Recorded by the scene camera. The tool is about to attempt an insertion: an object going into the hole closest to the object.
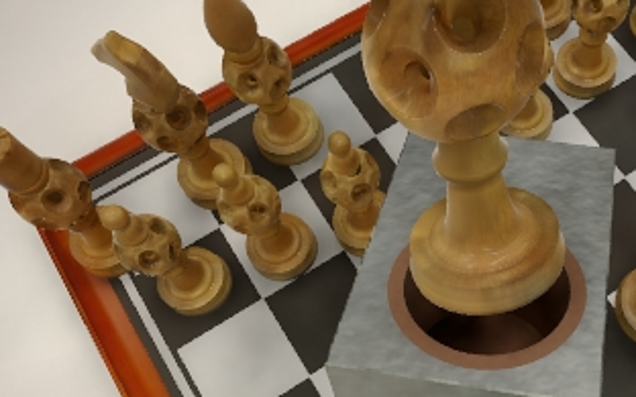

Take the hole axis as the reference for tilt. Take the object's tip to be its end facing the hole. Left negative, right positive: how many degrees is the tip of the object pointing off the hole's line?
8.6°
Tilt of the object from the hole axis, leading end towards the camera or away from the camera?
towards
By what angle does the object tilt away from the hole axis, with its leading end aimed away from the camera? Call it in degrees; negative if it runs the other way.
-3.9
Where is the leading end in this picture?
(487, 260)
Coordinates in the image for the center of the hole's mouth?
(486, 285)
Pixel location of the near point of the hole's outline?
(483, 355)
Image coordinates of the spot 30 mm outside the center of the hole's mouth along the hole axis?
(491, 193)
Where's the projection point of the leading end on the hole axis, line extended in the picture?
(488, 259)
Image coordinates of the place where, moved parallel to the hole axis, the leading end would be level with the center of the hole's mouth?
(486, 286)
